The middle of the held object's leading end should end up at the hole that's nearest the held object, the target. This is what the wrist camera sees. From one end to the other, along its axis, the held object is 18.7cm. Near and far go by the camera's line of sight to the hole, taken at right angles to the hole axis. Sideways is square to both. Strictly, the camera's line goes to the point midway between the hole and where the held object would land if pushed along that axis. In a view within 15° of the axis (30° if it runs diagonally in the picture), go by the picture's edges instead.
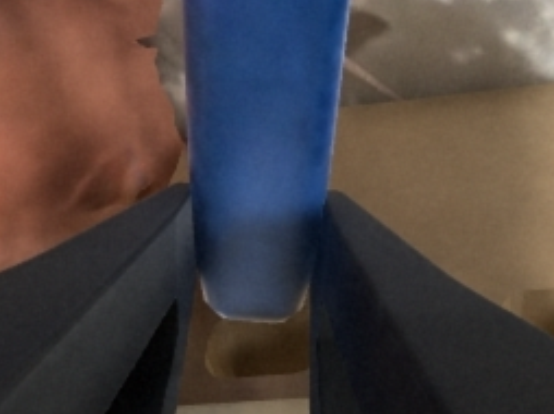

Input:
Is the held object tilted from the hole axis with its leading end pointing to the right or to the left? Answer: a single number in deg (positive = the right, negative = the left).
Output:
-11
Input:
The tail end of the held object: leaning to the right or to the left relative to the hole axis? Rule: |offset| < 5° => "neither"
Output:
right
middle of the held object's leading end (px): (254, 306)
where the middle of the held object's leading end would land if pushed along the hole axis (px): (267, 342)
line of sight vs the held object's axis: 30°
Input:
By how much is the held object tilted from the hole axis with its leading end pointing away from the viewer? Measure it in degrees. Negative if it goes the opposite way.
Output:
+13
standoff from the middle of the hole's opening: 8.7 mm
